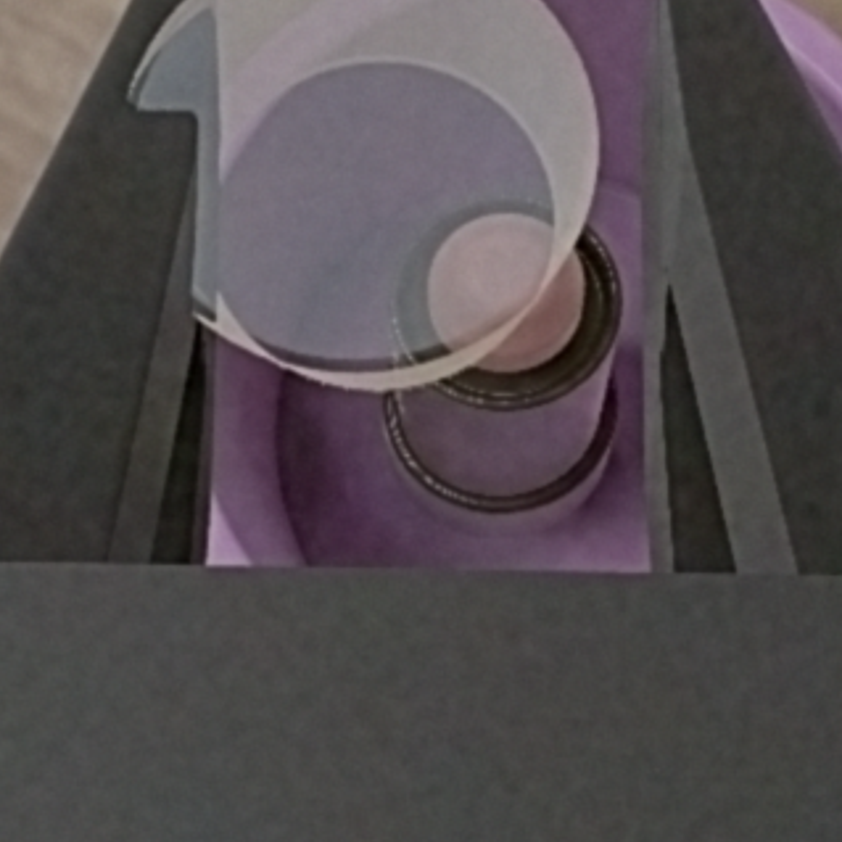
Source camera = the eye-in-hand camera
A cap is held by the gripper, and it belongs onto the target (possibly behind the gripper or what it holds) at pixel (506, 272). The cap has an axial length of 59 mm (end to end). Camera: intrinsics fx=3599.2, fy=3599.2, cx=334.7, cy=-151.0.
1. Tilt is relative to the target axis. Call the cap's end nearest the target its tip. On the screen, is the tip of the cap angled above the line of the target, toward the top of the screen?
Yes

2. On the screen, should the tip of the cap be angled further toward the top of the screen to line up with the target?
No

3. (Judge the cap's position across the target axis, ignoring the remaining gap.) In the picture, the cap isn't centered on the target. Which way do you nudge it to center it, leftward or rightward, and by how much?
Rightward, 8.2 mm

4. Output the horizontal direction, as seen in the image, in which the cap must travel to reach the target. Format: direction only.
right

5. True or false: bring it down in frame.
False
